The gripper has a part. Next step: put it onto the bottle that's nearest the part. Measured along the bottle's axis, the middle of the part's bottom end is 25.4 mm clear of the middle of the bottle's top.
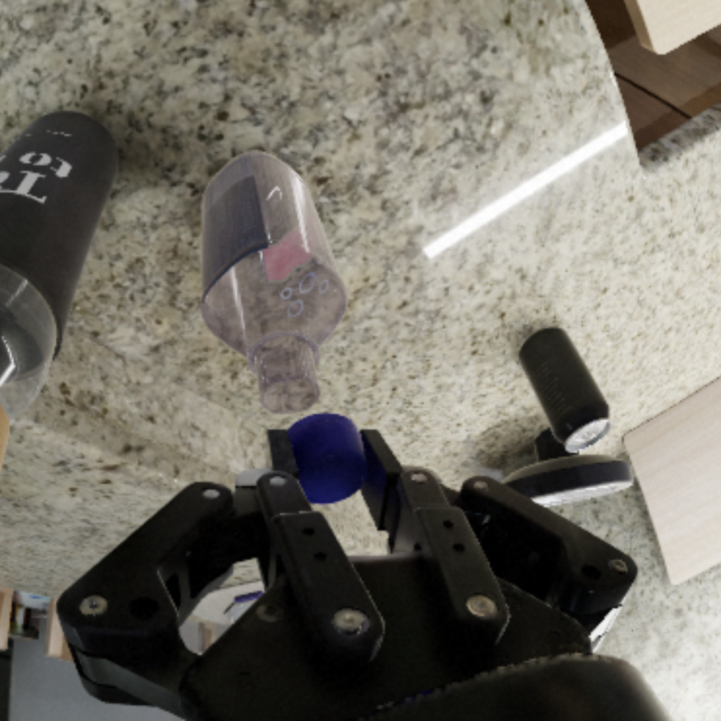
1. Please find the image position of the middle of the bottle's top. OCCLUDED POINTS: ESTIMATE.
(290, 396)

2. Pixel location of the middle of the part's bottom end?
(321, 442)

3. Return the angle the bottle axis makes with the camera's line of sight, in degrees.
52.8 deg

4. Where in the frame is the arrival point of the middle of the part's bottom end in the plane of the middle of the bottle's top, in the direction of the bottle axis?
(311, 389)

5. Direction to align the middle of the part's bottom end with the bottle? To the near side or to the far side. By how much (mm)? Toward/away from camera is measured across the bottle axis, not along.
Far side, 1.9 mm

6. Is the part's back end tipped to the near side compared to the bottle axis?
Yes

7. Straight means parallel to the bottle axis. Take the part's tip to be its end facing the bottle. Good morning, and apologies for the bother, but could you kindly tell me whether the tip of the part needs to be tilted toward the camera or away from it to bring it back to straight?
Toward

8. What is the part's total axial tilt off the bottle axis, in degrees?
13.8 deg
